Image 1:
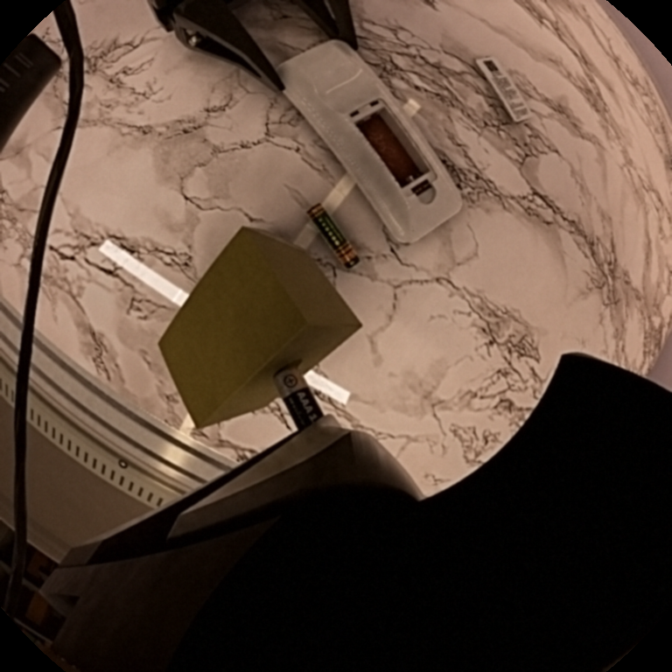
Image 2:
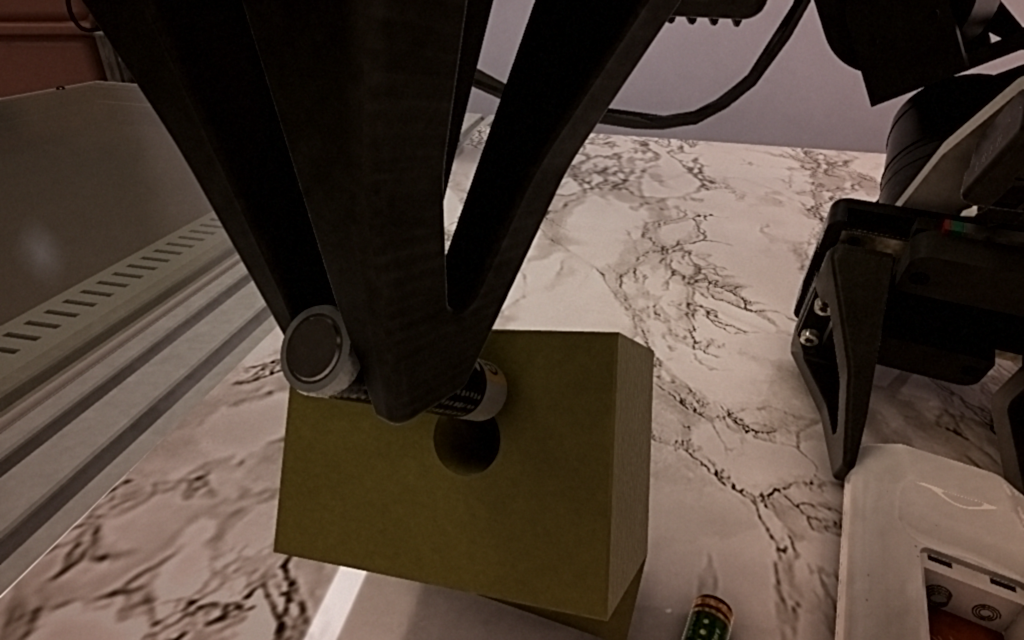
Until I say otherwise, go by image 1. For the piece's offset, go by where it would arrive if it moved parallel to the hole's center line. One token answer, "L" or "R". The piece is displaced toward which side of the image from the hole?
L
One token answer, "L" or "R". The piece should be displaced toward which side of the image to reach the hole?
R
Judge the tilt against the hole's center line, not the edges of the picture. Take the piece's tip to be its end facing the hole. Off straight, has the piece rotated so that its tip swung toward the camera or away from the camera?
Away from the camera
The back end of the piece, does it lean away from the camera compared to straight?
No
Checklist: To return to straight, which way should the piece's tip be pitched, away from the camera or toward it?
The tip should be pitched 3° toward the camera.
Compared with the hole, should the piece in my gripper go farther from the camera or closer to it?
It should go farther from the camera.
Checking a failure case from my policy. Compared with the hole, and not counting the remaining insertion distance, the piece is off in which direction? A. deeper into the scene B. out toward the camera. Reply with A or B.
B
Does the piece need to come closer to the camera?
No.
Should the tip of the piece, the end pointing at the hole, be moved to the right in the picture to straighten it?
No
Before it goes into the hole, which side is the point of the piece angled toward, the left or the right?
It's angled toward the right.
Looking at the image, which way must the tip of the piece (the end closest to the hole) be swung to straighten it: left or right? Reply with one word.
left
